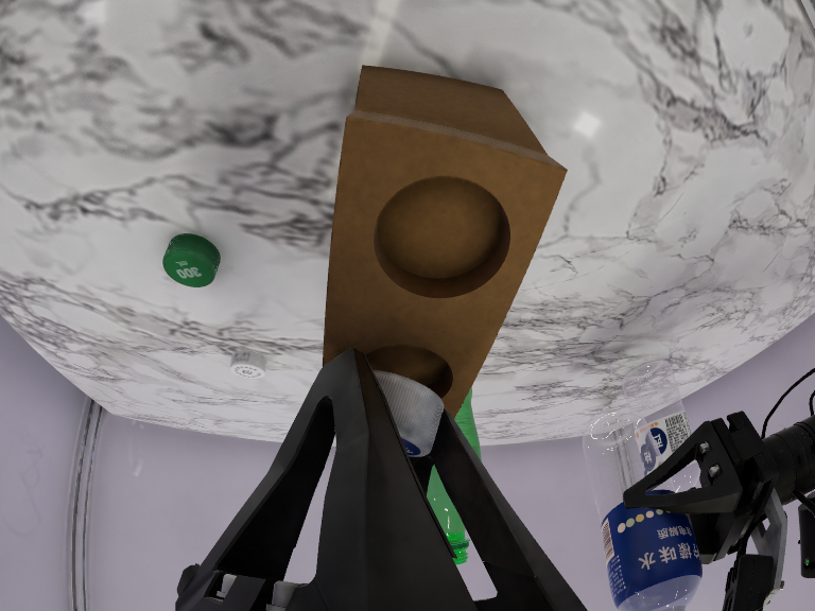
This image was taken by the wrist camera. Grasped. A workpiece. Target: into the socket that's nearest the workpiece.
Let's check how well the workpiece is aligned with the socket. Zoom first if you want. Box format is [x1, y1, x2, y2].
[270, 260, 490, 480]
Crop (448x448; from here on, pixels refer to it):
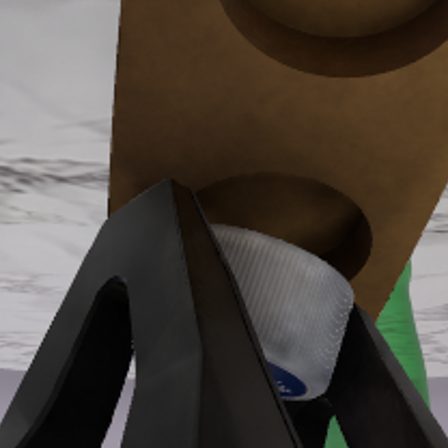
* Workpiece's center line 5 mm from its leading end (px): x=245, y=303
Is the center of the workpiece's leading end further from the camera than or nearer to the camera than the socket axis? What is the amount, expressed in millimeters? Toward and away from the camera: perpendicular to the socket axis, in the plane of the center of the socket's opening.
0 mm
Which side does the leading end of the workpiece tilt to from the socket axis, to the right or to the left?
Right
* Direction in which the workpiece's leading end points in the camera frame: [0.28, -0.77, 0.58]
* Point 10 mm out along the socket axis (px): x=268, y=297
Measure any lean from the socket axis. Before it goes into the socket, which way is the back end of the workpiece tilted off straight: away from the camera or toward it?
The back end is tilted 15.7° away from the camera.
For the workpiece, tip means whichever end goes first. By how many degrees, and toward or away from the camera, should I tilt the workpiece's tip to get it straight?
15.7 degrees, away from the camera.
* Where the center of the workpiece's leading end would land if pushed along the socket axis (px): x=257, y=244
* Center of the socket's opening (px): x=269, y=245
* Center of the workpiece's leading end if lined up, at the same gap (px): x=269, y=275
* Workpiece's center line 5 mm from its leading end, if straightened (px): x=254, y=300
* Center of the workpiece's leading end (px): x=255, y=274
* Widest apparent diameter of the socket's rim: 204 px
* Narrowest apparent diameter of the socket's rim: 131 px
